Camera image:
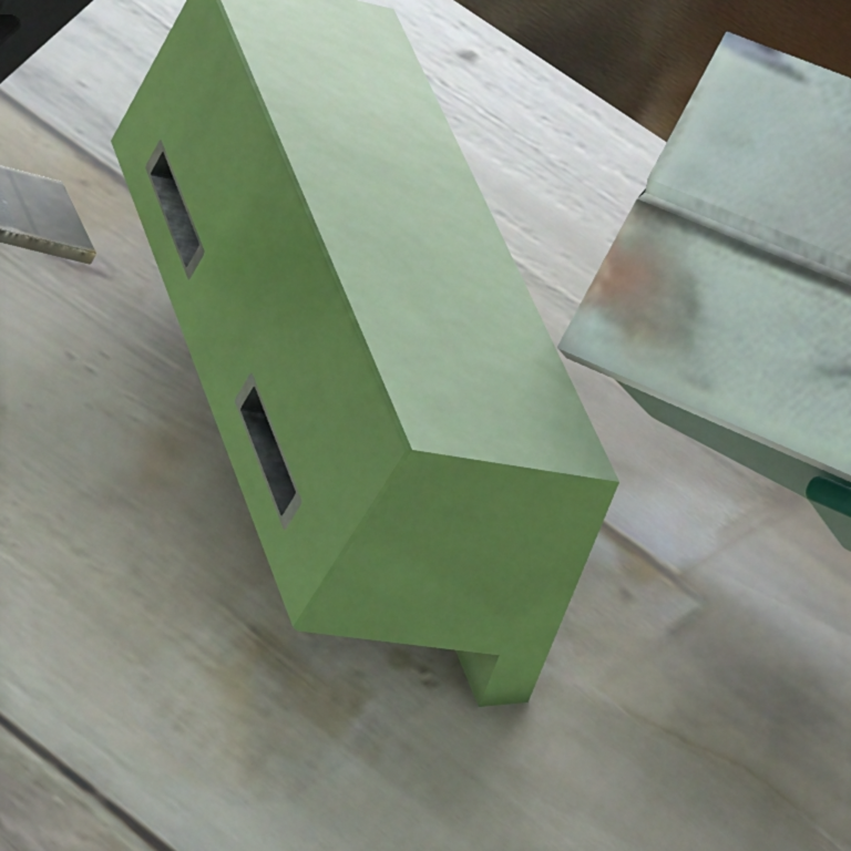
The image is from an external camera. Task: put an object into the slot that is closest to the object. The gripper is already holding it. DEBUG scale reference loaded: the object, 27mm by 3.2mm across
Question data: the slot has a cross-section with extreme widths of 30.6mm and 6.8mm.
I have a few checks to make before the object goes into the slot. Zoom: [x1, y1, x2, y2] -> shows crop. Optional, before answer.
[0, 90, 340, 430]
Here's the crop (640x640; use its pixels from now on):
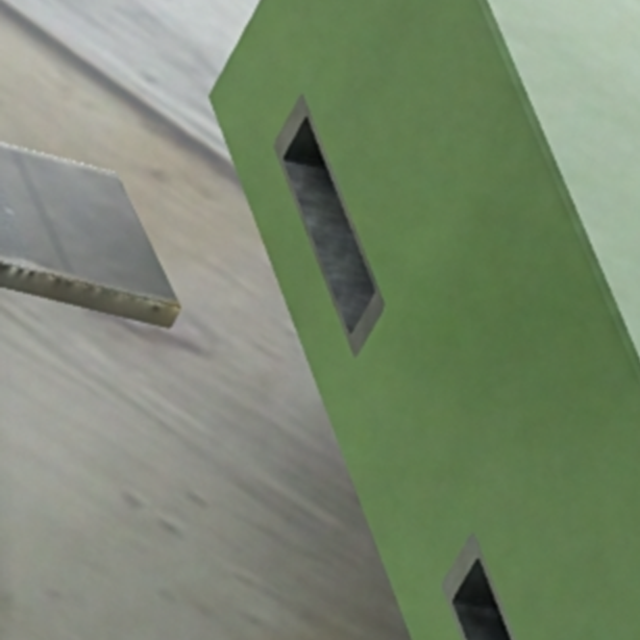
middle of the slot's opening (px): (328, 224)
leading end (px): (144, 250)
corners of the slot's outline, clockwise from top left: (306, 113), (375, 291), (350, 336), (282, 158)
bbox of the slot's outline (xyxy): [282, 113, 375, 336]
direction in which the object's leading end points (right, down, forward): [0.81, 0.19, 0.55]
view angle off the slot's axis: 62.9°
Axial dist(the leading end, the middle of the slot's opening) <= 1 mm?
no
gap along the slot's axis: 16 mm
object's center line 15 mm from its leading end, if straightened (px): (24, 228)
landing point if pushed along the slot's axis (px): (268, 273)
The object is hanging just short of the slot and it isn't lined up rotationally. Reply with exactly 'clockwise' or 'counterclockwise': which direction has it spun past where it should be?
counterclockwise
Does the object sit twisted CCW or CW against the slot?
It sits twisted 6.2° CCW.
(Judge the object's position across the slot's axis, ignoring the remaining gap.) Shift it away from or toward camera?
Toward
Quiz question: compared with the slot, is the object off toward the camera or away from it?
Away from it
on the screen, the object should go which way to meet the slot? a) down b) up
b
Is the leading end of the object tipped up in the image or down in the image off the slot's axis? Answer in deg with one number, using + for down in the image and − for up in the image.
+3.4
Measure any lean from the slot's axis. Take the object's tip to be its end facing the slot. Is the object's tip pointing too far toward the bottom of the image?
Yes
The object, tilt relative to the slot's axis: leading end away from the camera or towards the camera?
away
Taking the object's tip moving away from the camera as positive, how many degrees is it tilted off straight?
1.8°
